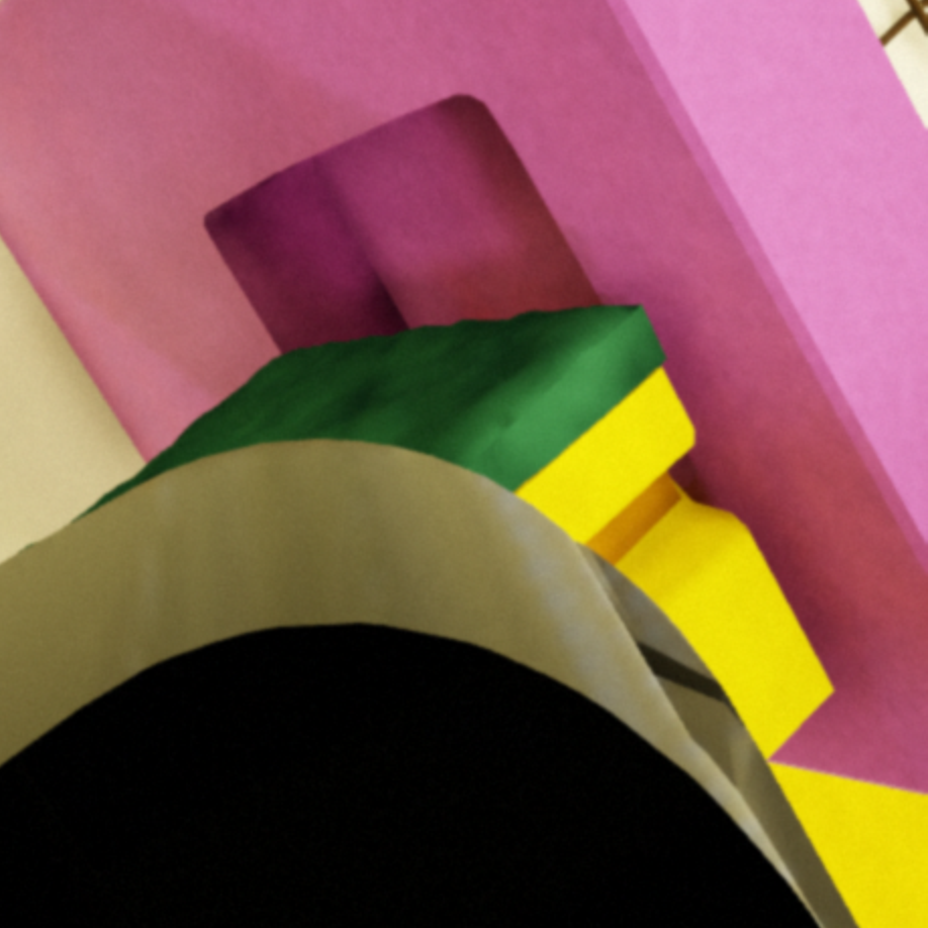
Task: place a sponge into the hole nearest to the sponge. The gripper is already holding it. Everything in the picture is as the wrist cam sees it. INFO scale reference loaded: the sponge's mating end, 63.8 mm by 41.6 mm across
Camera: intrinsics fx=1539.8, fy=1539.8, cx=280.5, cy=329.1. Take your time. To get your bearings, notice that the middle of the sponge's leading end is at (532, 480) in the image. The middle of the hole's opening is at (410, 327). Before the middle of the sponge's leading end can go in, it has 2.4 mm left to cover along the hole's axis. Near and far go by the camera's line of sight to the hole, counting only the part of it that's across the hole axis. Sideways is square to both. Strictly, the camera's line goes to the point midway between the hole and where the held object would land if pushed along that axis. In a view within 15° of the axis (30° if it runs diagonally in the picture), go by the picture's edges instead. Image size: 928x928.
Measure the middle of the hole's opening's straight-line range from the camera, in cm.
16.5 cm
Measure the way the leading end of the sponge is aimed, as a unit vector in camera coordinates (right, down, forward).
[0.74, -0.53, 0.41]
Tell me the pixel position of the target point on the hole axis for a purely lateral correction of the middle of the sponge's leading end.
(395, 339)
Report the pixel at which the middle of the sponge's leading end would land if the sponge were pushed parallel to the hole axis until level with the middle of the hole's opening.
(548, 467)
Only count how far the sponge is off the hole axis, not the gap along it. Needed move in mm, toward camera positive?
-4.0 mm
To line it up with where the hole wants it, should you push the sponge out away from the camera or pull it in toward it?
Push out
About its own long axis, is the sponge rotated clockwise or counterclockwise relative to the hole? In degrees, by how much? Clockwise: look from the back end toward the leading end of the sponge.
Clockwise, 2°
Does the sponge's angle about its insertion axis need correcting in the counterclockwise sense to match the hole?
Yes.
